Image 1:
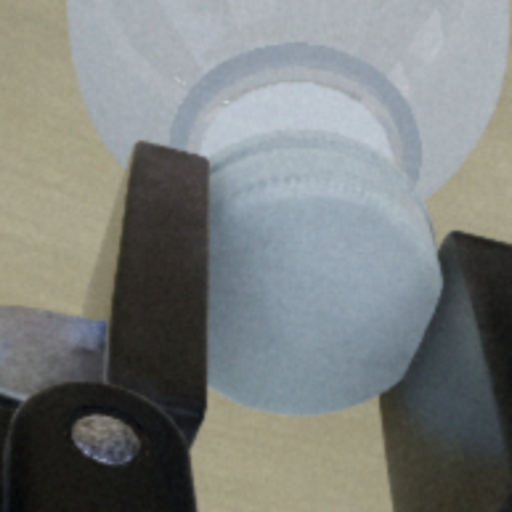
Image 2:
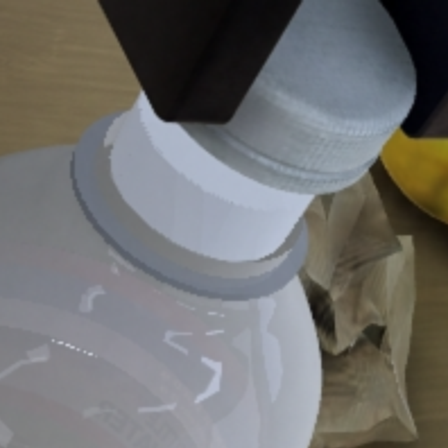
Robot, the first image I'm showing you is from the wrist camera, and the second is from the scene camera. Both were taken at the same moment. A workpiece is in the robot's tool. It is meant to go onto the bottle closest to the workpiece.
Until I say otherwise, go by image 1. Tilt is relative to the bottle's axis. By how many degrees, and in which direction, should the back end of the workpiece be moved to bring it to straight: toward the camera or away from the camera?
5°, away from the camera

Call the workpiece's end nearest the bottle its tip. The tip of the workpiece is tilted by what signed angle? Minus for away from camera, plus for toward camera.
-5°

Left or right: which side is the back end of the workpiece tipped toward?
Right

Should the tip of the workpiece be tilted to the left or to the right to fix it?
The tip should be tilted to the right.
